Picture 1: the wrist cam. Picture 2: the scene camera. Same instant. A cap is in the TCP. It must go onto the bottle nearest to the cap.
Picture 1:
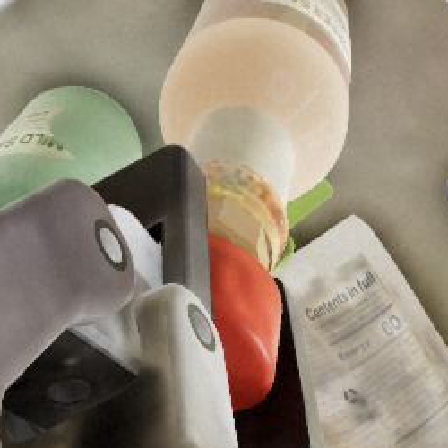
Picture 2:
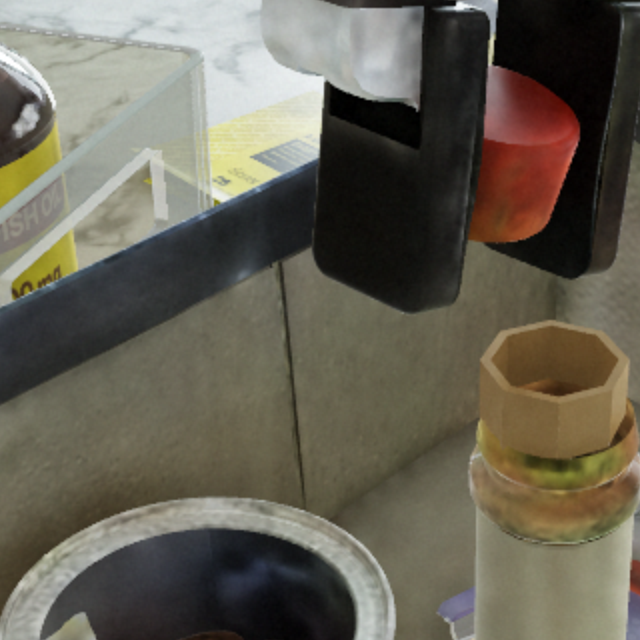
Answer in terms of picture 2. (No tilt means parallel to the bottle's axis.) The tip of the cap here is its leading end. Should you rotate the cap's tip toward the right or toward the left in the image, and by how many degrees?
Toward the right, 15°
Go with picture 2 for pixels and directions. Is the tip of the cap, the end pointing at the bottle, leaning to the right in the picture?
No
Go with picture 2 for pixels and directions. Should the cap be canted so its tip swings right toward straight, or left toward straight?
Right
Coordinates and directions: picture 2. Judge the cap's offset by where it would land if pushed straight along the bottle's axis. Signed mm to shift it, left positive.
-13 mm
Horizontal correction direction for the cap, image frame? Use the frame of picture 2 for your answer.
right
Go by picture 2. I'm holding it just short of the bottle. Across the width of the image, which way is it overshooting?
To the left.
